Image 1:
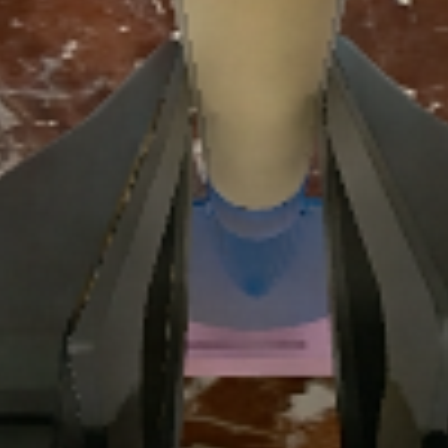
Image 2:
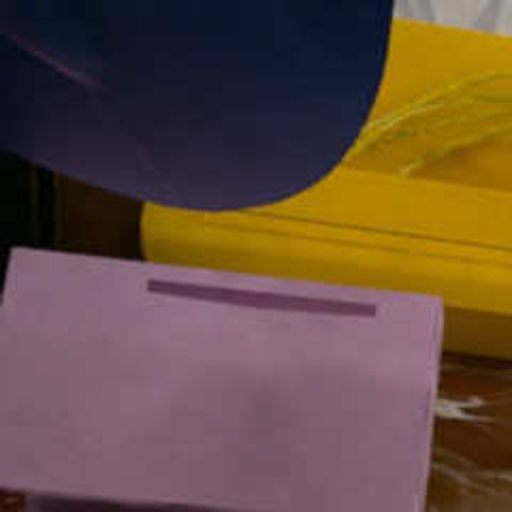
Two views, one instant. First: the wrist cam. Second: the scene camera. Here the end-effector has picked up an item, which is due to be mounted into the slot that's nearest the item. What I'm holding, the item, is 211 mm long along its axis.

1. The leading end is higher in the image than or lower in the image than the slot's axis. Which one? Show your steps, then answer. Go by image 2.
Leading end at [191, 206], slot at [262, 300]
Gap along the axis ≈ 29.8 mm
Pushed straight in, it lands at [247, 274]
Its miss has a component of 26.0 px toward the top of the picture
Scale that way ≈ 6.08 px/mm
Offset = 26.0 / 6.08 = 4.3 mm
=> higher
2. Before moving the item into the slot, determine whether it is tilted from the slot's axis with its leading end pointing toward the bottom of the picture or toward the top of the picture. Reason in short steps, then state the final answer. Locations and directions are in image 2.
Leading end at [191, 206]
30 mm back along its center line: [91, 77]
If it were straight, that would be at [94, 89]
The difference has a component of 12.3 px toward the top of the picture
At about 10.11 px/mm, that's 12.3 / 10.11 = 1.2 mm
Its back end leans asin(1.2 / 30) = 2° that way, so its leading end points toward the bottom of the picture
=> down
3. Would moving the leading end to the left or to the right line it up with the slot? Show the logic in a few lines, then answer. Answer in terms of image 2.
Leading end at [191, 206], slot at [262, 300]
Gap along the axis ≈ 29.8 mm
Pushed straight in, it lands at [247, 274]
Its miss has a component of 16.6 px to the left
Scale that way ≈ 6.42 px/mm
Offset = 16.6 / 6.42 = 2.6 mm
=> right
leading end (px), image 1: [254, 328]
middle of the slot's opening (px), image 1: [245, 343]
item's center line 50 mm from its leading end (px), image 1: [255, 270]
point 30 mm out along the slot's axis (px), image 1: [243, 311]
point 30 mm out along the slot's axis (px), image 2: [210, 239]
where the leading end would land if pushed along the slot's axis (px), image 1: [255, 358]
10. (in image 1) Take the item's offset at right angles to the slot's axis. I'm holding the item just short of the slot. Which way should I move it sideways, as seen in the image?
Left.
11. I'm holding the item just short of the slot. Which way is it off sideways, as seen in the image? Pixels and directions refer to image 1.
Right.
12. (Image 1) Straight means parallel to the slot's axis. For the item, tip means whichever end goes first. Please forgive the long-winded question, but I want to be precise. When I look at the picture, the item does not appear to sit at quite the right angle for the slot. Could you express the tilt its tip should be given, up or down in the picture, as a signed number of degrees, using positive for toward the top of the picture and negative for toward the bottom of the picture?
-2°
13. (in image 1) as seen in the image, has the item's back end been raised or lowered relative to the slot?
it's been lowered.
